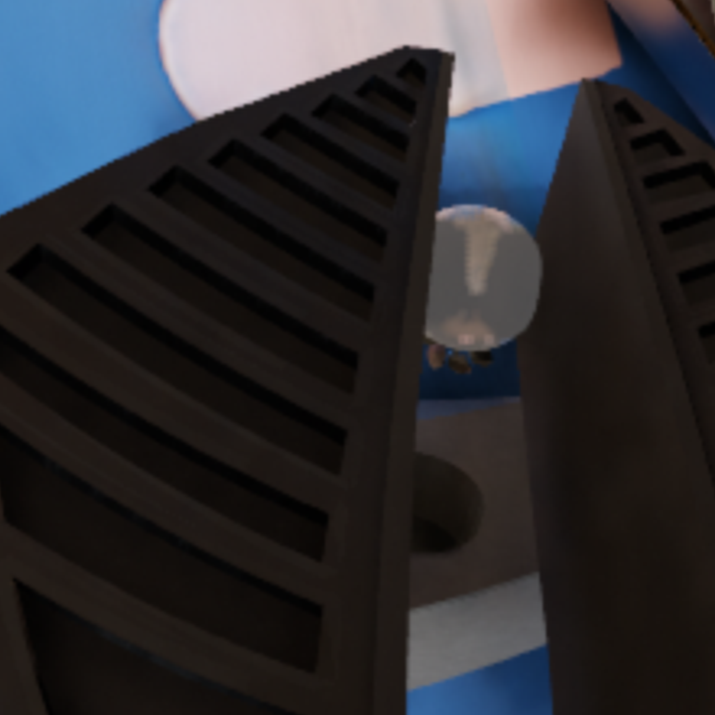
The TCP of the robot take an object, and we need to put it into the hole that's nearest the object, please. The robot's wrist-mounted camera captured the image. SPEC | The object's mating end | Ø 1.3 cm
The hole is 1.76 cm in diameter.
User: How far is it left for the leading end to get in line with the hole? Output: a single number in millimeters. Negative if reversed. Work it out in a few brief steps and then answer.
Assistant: Leading end at x=451, y=363, hole at x=415, y=499
Gap along the axis ≈ 23.1 mm
Pushed straight in, it lands at x=418, y=502
Its miss has a component of 4.1 px right
Scale that way ≈ 8.28 px/mm
Offset = 4.1 / 8.28 = 0.5 mm
Answer: 0.5

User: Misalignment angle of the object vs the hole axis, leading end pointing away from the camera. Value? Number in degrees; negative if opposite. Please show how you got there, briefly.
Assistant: If it were straight, the object would be seen about 53° from end-on
It's seen about 33° from end-on
Its rear end leans 53 - 33 = 20° toward the camera, so its leading end points away from the camera
Answer: 20

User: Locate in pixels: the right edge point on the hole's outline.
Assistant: x=485, y=515

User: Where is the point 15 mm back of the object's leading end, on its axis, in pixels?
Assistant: x=471, y=278

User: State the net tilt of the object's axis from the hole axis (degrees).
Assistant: 20
